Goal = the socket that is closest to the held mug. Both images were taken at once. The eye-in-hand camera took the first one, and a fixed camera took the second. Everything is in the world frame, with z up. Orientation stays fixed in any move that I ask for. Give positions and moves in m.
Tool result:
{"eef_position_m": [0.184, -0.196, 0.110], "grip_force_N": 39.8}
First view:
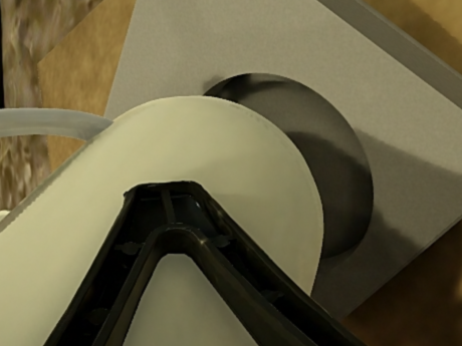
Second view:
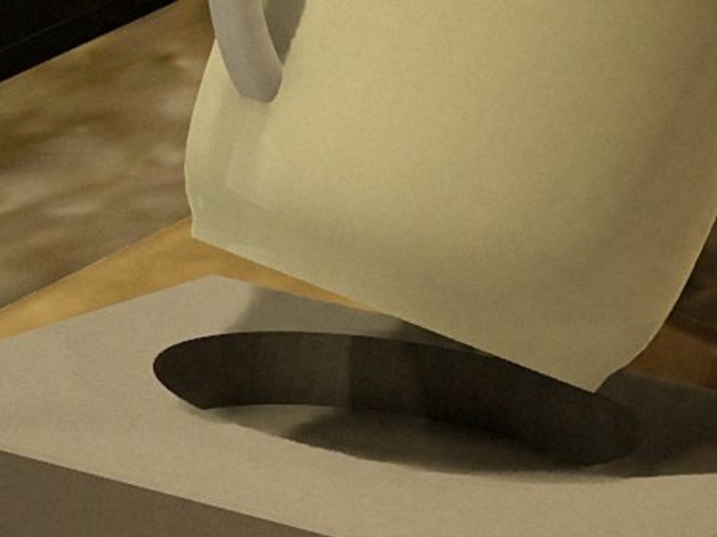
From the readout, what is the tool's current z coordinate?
0.110
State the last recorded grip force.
39.8 N
